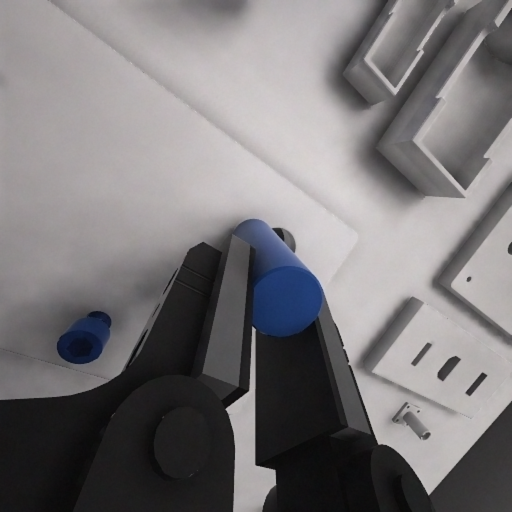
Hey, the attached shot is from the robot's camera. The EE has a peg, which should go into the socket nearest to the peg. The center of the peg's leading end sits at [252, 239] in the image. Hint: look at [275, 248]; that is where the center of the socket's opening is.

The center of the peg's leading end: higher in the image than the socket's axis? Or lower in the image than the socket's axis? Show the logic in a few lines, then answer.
Leading end at [252, 239], socket at [275, 248]
Gap along the axis ≈ 1.5 mm
Pushed straight in, it lands at [252, 238]
Its miss has a component of 11.7 px up in the image
Scale that way ≈ 2.42 px/mm
Offset = 11.7 / 2.42 = 4.8 mm
Final answer: higher

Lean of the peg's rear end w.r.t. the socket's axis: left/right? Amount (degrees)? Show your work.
Leading end at [252, 239]
30 mm back along its center line: [267, 268]
If it were straight, that would be at [277, 263]
The difference has a component of 9.3 px left
At about 3.52 px/mm, that's 9.3 / 3.52 = 2.6 mm
Its rear end leans asin(2.6 / 30) = 5° that way, so its leading end points right
Final answer: left, 5°

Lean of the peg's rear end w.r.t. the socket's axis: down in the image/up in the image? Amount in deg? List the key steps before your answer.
Leading end at [252, 239]
30 mm back along its center line: [267, 268]
If it were straight, that would be at [277, 263]
The difference has a component of 4.4 px down in the image
At about 3.46 px/mm, that's 4.4 / 3.46 = 1.3 mm
Its rear end leans asin(1.3 / 30) = 2° that way, so its leading end points up in the image
Final answer: down, 2°

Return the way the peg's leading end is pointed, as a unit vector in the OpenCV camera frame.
[-0.14, -0.33, 0.93]

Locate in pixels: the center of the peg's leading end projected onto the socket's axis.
[276, 249]
